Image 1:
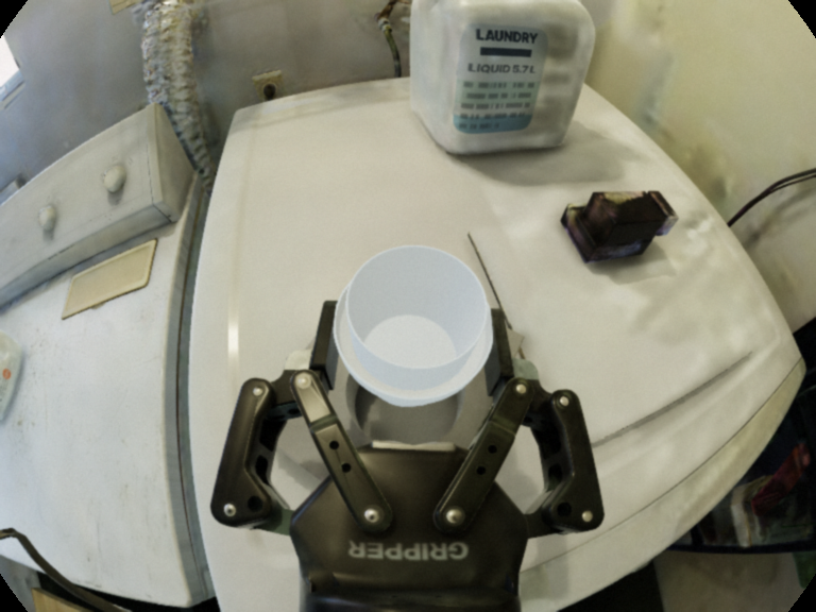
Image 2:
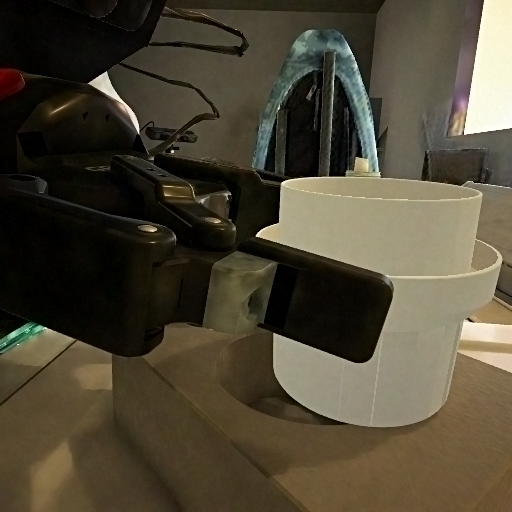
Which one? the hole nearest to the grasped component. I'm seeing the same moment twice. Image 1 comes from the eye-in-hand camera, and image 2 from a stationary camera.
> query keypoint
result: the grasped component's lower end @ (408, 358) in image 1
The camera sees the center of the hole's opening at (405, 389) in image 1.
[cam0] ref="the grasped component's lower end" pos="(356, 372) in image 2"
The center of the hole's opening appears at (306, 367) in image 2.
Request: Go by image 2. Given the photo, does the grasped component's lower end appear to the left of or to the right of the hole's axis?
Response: right

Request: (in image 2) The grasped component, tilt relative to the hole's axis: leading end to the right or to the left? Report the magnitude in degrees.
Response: 1° right

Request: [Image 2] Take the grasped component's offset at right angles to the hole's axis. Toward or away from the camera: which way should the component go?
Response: Away from the camera

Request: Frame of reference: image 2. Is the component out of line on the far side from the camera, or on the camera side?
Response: On the camera side, 4 mm.

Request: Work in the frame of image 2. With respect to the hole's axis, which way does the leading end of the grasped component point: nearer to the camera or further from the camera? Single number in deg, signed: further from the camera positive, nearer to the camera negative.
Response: 4

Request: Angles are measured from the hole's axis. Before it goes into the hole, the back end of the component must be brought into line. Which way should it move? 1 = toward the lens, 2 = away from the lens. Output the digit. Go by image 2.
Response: 2
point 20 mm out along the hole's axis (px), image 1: (404, 378)
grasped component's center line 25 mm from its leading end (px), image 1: (411, 340)
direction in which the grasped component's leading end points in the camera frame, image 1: [-0.06, 0.50, 0.87]
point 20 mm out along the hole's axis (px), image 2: (310, 316)
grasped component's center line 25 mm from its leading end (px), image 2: (363, 306)
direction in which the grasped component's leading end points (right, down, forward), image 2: [-0.02, 0.96, 0.28]
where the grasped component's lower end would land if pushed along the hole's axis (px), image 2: (355, 381)
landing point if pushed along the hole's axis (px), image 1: (408, 360)

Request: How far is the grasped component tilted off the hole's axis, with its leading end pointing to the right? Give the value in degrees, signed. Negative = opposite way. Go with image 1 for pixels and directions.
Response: -4

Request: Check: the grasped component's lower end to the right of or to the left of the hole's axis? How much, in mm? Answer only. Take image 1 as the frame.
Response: 3 mm right

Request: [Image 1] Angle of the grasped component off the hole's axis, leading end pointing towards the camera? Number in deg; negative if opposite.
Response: -1
